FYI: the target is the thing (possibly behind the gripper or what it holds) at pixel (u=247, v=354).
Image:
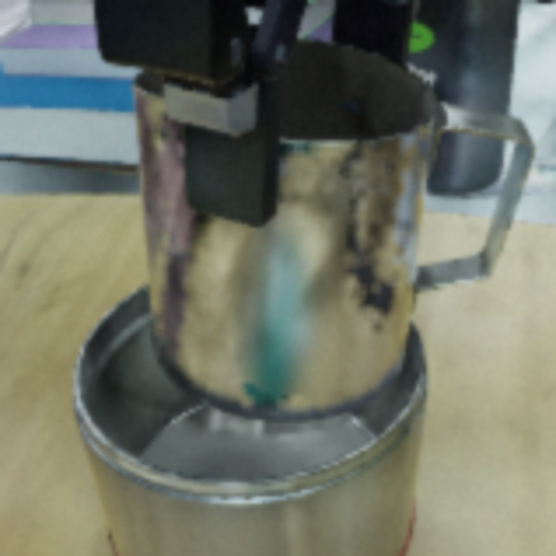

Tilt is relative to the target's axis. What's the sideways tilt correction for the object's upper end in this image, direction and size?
Left, 6.6°
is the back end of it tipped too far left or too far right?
right
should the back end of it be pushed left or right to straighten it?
left
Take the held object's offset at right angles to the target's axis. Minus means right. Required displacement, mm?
9.9 mm
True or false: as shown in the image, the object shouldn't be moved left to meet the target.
False
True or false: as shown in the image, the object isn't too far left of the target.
True
